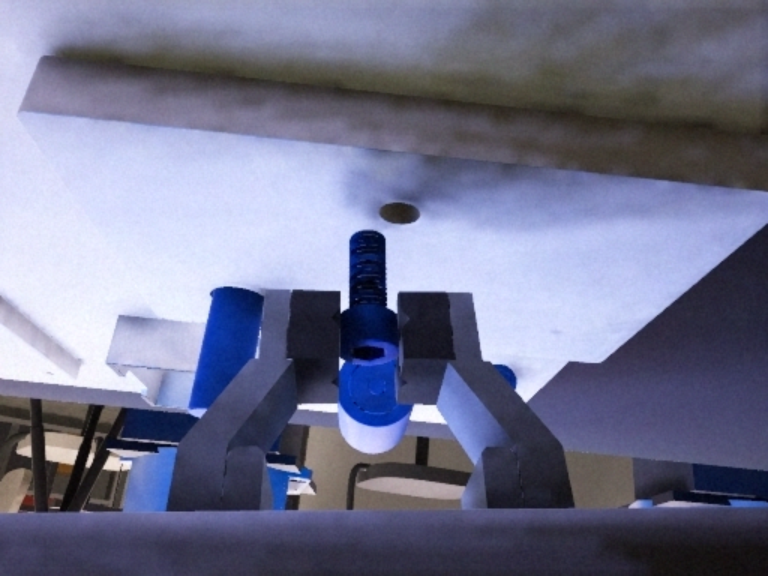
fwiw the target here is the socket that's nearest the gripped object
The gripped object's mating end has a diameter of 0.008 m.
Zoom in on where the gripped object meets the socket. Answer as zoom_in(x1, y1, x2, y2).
zoom_in(340, 190, 550, 400)
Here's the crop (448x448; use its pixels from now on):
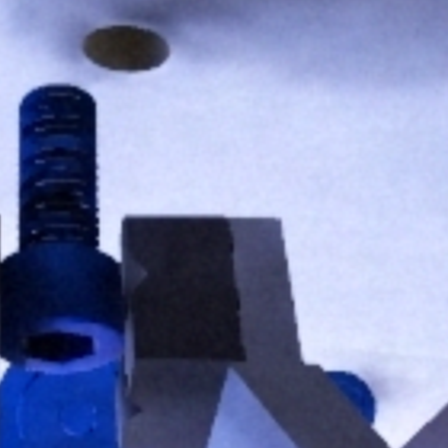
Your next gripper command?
Tilt the gripped object's tail end 6° to the left and 7° away from the viewer, pivoting on its leading end. Shift the gripped object 6.5 mm to the right and 3.9 mm toward the viewer. Then push it straight in.
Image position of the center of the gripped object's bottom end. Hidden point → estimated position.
(57, 103)
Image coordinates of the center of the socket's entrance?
(126, 50)
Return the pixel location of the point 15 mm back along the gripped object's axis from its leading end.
(58, 227)
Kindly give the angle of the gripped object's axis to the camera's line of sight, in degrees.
55
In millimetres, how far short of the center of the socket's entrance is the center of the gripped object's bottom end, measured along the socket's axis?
4.9 mm
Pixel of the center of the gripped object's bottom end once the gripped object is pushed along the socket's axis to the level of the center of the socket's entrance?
(62, 63)
